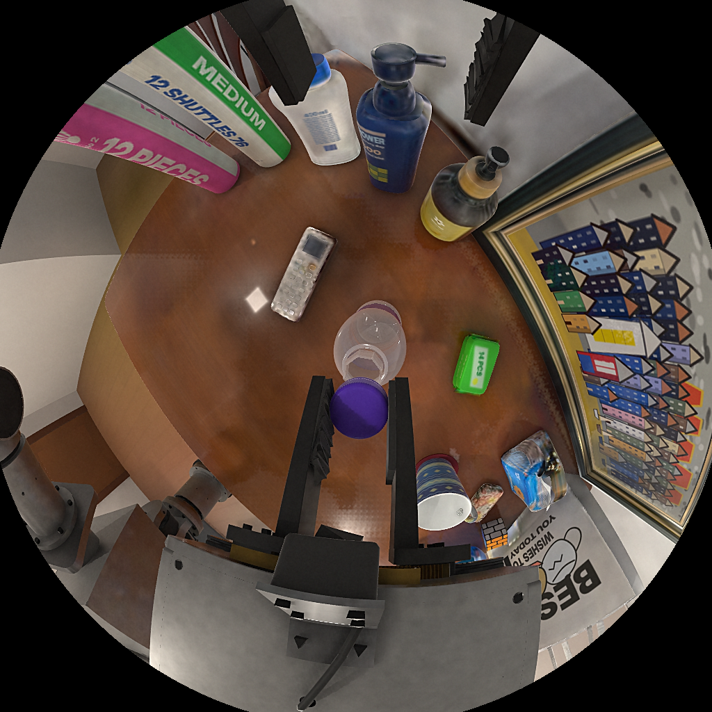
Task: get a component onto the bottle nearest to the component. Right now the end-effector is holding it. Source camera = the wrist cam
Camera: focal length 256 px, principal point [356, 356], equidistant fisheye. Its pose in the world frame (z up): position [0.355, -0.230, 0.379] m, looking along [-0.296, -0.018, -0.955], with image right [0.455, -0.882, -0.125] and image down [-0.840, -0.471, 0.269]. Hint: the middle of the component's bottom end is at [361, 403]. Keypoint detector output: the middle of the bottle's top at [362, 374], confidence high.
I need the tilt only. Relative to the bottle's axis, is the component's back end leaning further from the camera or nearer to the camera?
Nearer
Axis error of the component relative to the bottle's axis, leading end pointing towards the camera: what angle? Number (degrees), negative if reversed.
-10.0
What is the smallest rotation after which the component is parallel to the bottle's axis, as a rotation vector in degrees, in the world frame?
[3, -10, 0]
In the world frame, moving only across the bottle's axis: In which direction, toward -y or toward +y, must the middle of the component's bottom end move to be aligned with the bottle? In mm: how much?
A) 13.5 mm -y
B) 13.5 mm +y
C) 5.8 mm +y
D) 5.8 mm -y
C
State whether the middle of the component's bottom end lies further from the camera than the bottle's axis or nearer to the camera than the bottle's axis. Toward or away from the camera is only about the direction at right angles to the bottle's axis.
Further
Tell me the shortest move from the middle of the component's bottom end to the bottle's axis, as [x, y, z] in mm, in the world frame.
[8.5, 5.8, 0.0]
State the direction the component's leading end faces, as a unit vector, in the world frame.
[-0.17, -0.05, -0.98]
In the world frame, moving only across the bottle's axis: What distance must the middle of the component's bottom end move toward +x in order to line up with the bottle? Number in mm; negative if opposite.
8.5
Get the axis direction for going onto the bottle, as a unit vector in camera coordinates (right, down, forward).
[0.12, -0.27, 0.95]
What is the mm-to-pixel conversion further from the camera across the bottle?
1.6
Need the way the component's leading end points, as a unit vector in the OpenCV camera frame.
[0.09, -0.10, 0.99]
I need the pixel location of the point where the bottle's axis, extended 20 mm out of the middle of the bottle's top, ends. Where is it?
[358, 387]
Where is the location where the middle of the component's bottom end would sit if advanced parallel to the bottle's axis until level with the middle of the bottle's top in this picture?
[364, 390]
